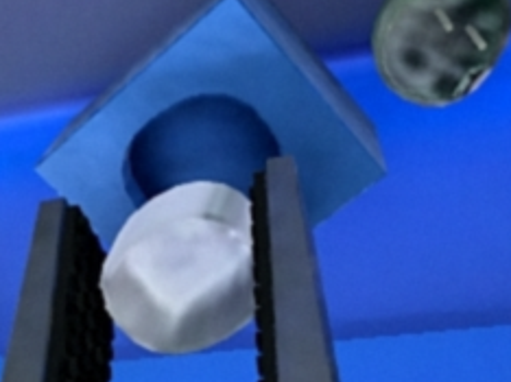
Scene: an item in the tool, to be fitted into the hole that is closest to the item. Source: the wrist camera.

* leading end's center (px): (193, 250)
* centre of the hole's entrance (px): (200, 168)
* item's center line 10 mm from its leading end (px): (186, 274)
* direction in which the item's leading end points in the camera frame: [0.13, -0.43, 0.89]
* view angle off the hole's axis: 20°
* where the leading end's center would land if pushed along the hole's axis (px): (201, 218)
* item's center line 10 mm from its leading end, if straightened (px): (187, 274)
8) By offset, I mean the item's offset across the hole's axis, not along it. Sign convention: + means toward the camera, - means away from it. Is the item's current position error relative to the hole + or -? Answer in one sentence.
The error is -.
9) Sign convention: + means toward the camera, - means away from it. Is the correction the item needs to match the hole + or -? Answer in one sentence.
The correction is +.
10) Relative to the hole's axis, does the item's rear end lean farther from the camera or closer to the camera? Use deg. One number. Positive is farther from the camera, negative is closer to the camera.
0
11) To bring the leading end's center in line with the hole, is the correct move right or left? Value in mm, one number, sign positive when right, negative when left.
-2.8
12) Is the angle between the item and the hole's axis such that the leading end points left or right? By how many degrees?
right, 1°
